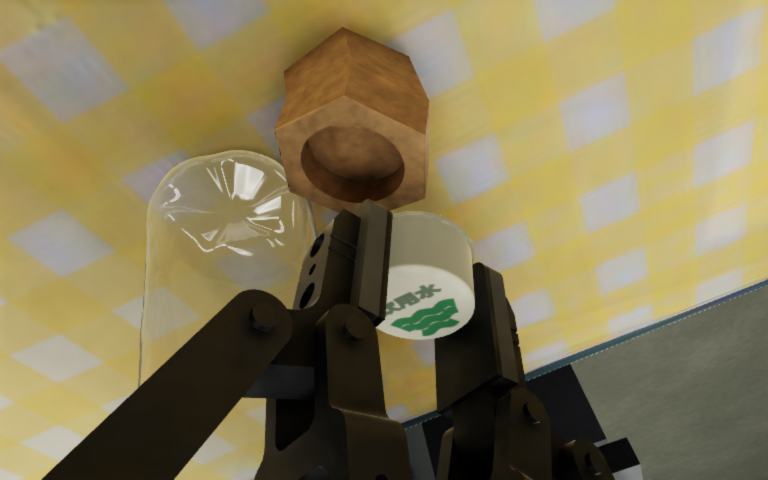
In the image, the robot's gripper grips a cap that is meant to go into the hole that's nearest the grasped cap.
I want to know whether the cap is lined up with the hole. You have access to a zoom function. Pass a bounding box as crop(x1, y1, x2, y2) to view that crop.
crop(260, 0, 660, 400)
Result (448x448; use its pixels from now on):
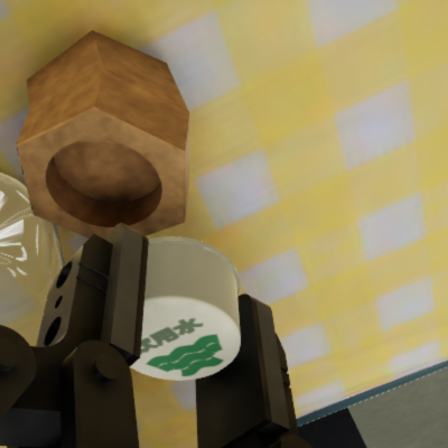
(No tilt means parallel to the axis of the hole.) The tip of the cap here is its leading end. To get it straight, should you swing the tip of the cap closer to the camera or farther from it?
closer
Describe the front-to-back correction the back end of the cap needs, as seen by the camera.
Leaning away from the camera
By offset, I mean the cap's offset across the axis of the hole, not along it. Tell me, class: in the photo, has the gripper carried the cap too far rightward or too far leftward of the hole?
It has carried it too far rightward.
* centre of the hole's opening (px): [103, 186]
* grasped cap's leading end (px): [174, 282]
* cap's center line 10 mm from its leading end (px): [173, 314]
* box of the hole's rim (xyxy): [45, 139, 162, 227]
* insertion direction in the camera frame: [0.12, -0.76, 0.64]
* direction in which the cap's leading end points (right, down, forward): [0.08, -0.72, 0.69]
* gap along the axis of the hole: 31 mm
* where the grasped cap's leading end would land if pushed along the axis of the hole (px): [184, 194]
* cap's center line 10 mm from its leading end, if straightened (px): [171, 315]
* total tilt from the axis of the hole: 5°
